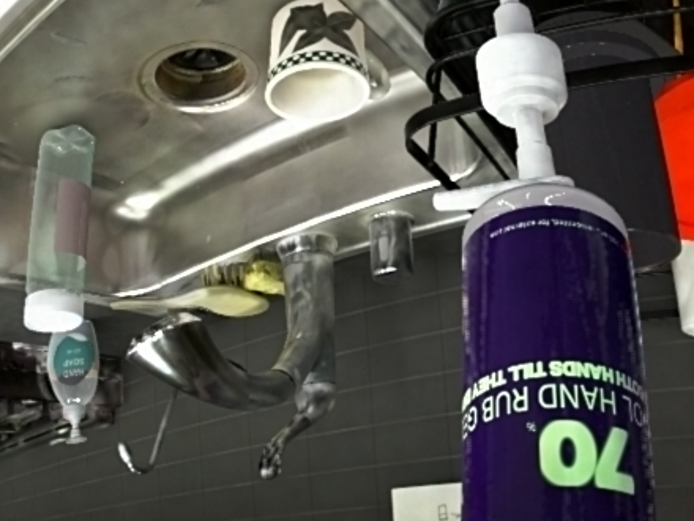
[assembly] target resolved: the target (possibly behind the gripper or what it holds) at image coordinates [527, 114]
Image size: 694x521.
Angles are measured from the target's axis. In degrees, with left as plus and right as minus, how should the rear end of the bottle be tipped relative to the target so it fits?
-2°
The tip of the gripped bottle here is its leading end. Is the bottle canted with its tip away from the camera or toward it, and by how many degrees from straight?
Tip away from the camera, 17°
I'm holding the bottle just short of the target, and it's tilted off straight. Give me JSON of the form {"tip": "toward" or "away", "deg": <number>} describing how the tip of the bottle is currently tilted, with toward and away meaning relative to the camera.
{"tip": "away", "deg": 17}
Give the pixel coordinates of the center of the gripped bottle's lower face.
(544, 231)
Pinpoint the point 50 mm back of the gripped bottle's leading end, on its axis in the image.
(553, 378)
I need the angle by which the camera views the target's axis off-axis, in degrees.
56°
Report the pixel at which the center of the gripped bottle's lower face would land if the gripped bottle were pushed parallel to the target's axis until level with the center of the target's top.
(528, 115)
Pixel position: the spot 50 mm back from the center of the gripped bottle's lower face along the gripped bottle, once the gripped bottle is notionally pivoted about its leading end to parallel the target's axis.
(561, 395)
